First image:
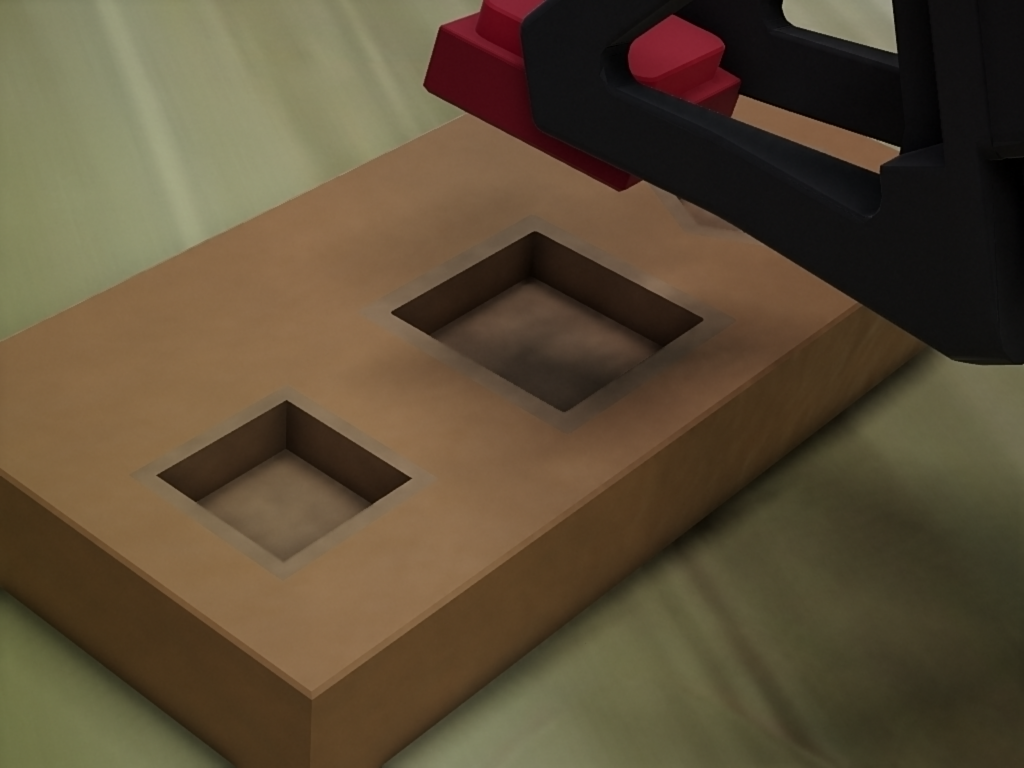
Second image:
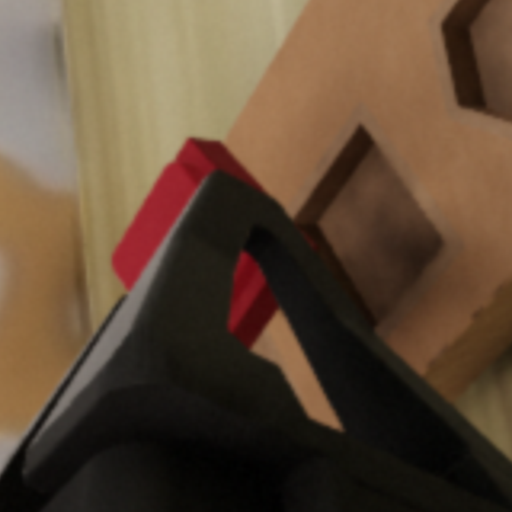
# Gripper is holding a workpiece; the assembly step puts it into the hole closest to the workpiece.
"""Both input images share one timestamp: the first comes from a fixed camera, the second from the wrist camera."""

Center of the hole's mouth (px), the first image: (548, 316)
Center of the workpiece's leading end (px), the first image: (576, 115)
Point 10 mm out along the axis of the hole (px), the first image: (554, 259)
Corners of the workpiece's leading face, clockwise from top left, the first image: (419, 90), (536, 44), (724, 139), (621, 196)
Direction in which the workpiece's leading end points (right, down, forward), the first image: [-0.28, 0.82, 0.50]
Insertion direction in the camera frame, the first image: [-0.08, 0.80, 0.59]
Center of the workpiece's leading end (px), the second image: (227, 256)
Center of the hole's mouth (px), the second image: (360, 232)
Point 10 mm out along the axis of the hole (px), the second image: (325, 234)
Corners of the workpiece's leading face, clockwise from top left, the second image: (221, 140), (322, 249), (232, 379), (146, 262)
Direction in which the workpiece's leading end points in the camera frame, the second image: [0.68, 0.13, 0.72]
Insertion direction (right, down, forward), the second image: [0.82, 0.06, 0.57]
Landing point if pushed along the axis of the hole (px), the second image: (361, 247)
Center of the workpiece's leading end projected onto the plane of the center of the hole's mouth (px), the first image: (552, 327)

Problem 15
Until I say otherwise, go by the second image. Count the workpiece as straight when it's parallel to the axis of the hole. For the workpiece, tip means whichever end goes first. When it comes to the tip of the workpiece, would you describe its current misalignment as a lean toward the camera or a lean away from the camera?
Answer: Away

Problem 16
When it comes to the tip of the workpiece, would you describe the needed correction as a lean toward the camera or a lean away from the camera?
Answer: Toward

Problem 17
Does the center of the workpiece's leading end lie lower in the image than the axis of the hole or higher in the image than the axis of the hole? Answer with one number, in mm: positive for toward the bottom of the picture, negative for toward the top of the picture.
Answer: 3.0

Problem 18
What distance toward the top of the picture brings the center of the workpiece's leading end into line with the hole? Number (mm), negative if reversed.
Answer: 3.0

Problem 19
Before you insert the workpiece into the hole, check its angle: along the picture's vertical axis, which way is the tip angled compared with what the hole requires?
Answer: Down

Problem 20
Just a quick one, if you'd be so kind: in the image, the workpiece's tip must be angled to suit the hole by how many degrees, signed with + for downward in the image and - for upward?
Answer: -2.4°

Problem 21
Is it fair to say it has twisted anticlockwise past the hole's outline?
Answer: Yes

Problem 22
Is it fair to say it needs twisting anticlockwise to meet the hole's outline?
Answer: No
